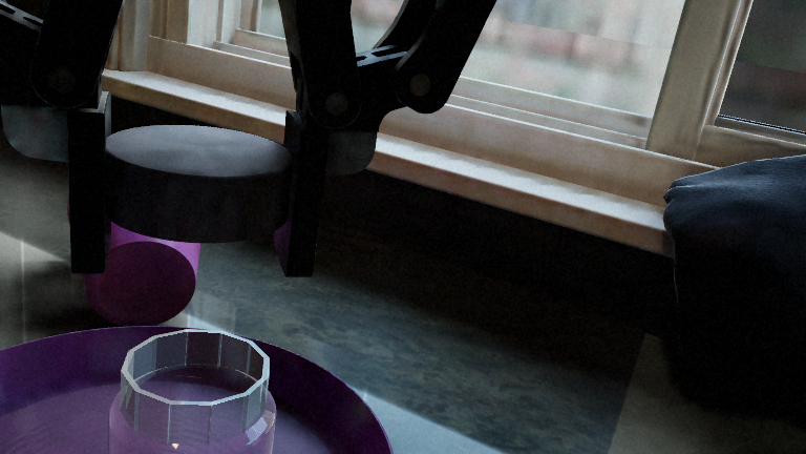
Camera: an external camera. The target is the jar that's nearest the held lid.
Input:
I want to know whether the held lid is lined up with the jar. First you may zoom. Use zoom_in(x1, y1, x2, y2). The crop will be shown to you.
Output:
zoom_in(0, 64, 390, 454)
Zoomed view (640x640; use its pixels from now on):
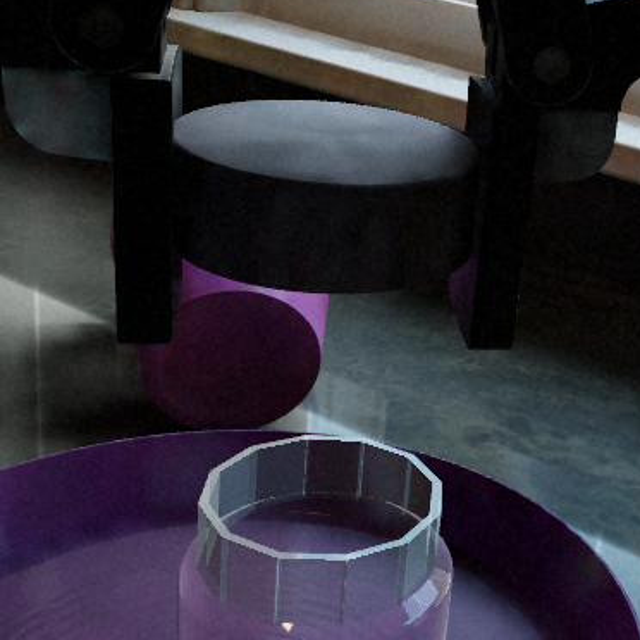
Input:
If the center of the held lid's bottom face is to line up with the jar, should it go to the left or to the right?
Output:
Right
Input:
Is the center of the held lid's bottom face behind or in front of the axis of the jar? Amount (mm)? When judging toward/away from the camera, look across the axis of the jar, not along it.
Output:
2.5 mm behind
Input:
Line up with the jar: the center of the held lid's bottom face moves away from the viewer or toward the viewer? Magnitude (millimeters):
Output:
2.5 mm toward
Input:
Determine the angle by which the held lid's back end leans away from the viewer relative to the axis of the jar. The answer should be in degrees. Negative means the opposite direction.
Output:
-1
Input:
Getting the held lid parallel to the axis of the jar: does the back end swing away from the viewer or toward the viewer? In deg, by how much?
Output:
1° away
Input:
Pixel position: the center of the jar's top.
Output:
(325, 492)
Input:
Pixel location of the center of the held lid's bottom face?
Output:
(325, 236)
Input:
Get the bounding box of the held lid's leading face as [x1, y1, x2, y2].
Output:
[166, 189, 472, 295]
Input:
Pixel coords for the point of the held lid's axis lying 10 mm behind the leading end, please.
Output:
(328, 171)
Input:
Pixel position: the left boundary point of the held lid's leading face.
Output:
(167, 227)
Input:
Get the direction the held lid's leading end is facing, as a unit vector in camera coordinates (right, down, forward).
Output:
[-0.15, 0.92, 0.35]
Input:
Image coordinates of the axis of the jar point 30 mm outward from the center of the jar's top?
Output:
(337, 316)
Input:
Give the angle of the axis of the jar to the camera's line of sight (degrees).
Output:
58
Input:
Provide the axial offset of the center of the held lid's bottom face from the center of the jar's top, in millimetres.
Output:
41.5
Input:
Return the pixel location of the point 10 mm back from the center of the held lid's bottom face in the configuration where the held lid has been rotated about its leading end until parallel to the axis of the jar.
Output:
(329, 170)
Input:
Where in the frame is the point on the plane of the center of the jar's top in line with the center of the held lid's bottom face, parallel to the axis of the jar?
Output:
(310, 483)
